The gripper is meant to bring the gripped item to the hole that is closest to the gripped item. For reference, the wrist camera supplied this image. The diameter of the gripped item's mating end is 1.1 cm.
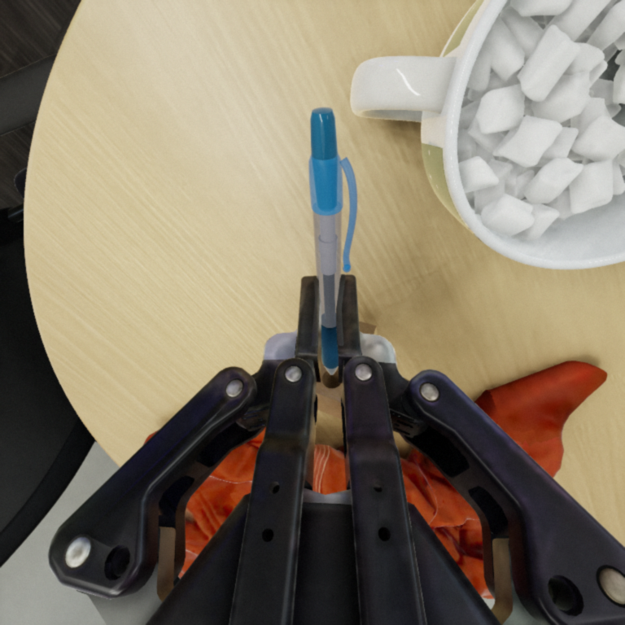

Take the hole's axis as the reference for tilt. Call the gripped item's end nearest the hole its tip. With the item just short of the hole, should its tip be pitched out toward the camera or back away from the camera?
Back away from the camera
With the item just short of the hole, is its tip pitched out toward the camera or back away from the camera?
Out toward the camera
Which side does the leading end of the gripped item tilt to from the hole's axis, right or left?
left
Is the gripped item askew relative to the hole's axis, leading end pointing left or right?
left
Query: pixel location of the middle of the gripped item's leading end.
x=331, y=373
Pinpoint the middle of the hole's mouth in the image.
x=332, y=378
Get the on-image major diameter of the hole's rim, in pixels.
21
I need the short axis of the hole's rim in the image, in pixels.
19
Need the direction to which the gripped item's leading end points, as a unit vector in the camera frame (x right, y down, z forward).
[0.06, 0.64, 0.77]
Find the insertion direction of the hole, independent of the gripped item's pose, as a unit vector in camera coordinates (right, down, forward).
[0.15, 0.59, 0.80]
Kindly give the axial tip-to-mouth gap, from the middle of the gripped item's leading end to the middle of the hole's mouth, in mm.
7
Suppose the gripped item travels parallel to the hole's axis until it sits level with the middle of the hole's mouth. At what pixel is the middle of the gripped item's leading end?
x=332, y=378
